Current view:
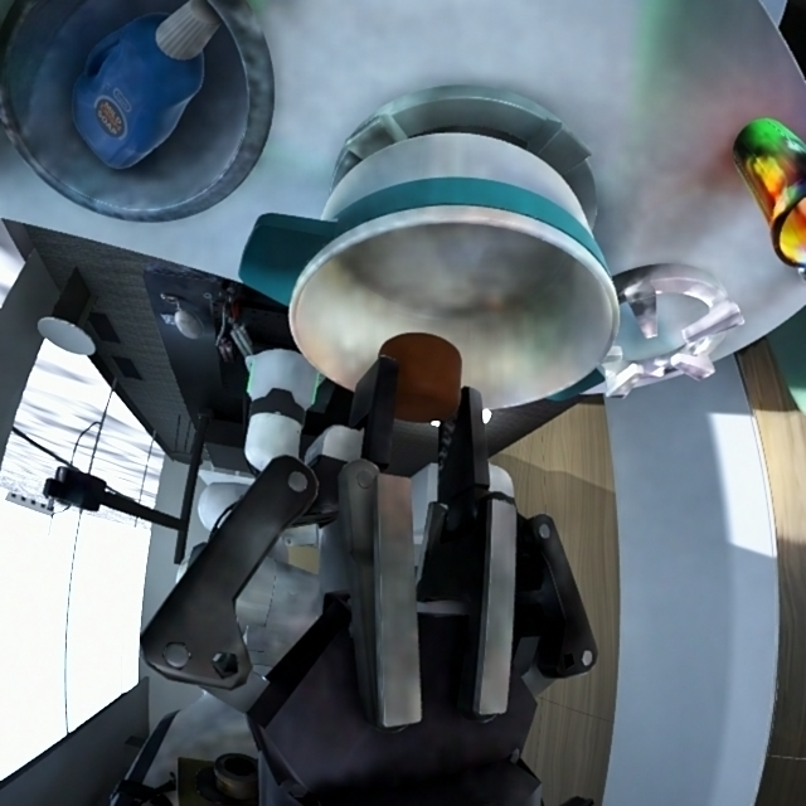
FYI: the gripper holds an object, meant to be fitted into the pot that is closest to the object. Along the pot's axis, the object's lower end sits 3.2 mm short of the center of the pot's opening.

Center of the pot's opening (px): (454, 346)
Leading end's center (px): (420, 351)
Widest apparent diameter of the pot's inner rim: 316 px
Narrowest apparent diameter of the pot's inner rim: 185 px
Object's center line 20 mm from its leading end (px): (415, 400)
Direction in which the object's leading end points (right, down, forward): [0.11, -0.90, 0.41]
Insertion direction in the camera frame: [0.06, -0.91, 0.41]
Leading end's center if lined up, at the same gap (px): (454, 353)
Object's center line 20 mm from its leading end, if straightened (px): (418, 400)
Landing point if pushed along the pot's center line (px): (421, 344)
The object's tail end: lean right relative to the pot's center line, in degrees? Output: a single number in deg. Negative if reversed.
-3.2
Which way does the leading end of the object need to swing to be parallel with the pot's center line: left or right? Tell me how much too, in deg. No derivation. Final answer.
Left, 3.2°
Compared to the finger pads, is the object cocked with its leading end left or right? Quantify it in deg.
Left, 0.3°
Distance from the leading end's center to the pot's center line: 12.4 mm
